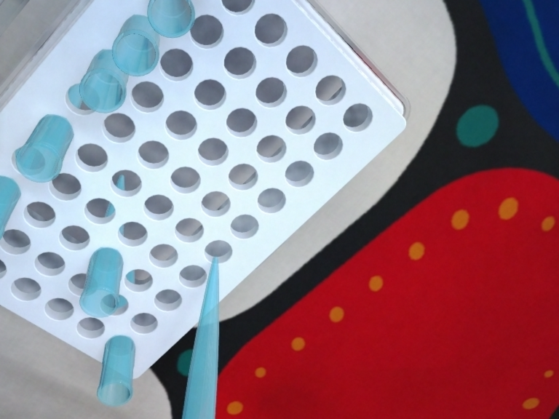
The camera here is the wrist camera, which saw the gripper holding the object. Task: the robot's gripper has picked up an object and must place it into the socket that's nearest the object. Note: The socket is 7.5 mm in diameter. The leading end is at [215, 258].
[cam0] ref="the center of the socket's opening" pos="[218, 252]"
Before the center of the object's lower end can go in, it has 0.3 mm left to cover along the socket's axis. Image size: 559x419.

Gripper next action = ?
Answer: Swing the object's tail end 9 degrees right and 12 degrees towards the camera, pivoting on its leading end. Move the object 2 mm towards the camera. Then guide it straight in.
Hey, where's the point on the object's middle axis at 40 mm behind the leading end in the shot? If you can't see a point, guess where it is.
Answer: [202, 383]
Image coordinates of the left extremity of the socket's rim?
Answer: [204, 254]
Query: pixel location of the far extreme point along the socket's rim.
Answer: [219, 263]
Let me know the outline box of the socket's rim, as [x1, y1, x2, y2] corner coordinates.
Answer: [204, 240, 231, 263]
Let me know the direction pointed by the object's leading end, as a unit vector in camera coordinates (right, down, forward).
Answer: [0.00, -0.65, 0.76]
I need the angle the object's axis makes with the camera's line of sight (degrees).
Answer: 45 degrees
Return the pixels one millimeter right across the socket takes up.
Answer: 3.6
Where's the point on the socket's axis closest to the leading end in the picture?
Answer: [218, 253]
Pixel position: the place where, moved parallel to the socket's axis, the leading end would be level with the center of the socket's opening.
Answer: [215, 257]
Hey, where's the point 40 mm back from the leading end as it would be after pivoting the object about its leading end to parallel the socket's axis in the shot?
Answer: [226, 355]
